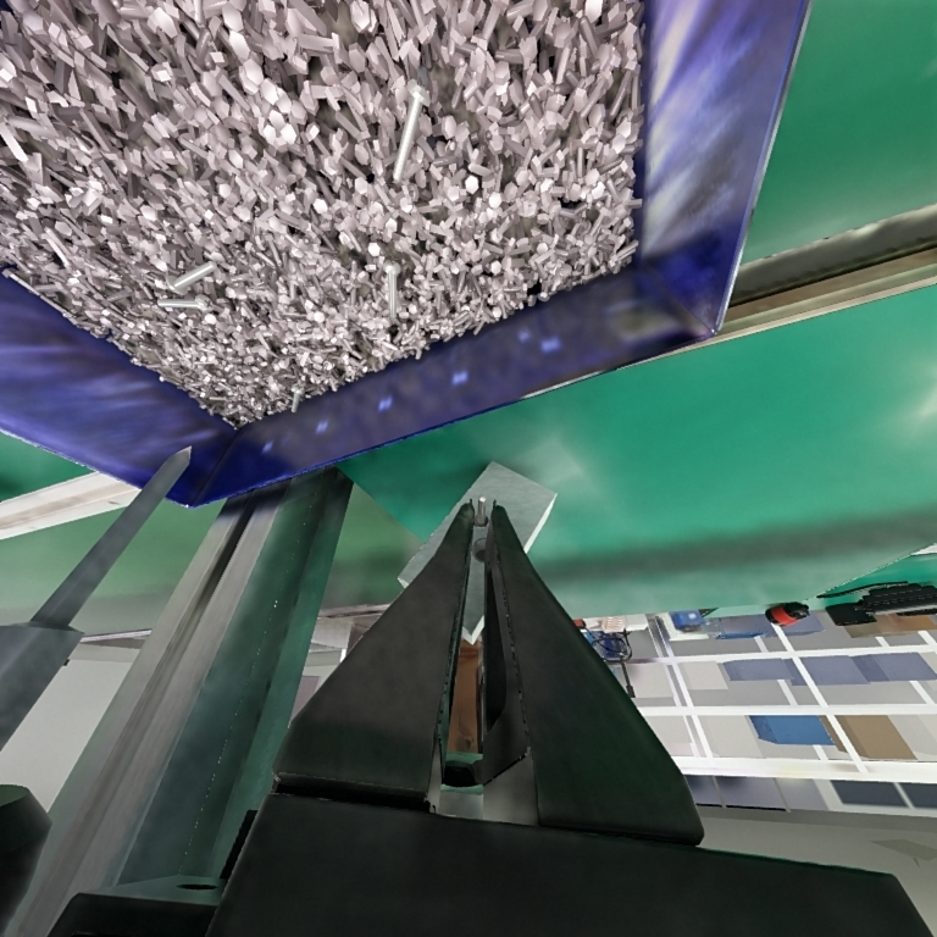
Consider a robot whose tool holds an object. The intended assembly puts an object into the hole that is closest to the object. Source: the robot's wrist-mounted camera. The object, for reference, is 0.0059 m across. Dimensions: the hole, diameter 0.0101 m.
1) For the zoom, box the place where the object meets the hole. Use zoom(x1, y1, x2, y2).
zoom(420, 460, 550, 590)
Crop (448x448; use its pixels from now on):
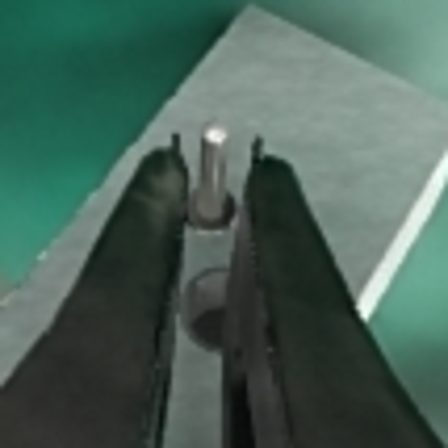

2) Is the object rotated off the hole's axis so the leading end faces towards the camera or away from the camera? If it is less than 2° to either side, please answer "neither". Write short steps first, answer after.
Leading end at (209, 216)
20 mm back along its center line: (215, 123)
If it were straight, that would be at (212, 122)
The difference has a component of 1.3 px towards the camera
At about 8.69 px/mm, that's 1.3 / 8.69 = 0.1 mm
Its back end leans asin(0.1 / 20) = 0° that way
So: neither

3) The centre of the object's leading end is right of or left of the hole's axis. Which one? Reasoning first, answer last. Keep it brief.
Leading end at (209, 216), hole at (224, 309)
Gap along the axis ≈ 22.0 mm
Pushed straight in, it lands at (207, 293)
Its miss has a component of 17.6 px left
Scale that way ≈ 7.67 px/mm
Offset = 17.6 / 7.67 = 2.3 mm
So: Left

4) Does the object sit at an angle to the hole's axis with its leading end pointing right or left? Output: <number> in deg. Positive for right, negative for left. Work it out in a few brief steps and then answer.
Leading end at (209, 216)
20 mm back along its center line: (215, 123)
If it were straight, that would be at (212, 122)
The difference has a component of 3.4 px right
At about 10.25 px/mm, that's 3.4 / 10.25 = 0.3 mm
Its back end leans asin(0.3 / 20) = 1° that way, so its leading end points left
So: -1

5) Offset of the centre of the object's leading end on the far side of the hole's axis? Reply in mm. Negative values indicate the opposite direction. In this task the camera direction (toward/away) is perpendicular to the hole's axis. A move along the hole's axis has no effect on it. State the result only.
1.9

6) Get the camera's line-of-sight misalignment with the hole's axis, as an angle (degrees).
22

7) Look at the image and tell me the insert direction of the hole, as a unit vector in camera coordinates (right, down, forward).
[0.02, 0.61, 0.79]

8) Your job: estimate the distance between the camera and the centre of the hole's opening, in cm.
13.4 cm

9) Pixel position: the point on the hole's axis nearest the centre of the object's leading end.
(229, 233)

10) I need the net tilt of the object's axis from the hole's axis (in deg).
1

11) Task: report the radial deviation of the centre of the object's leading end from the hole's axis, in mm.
3.0
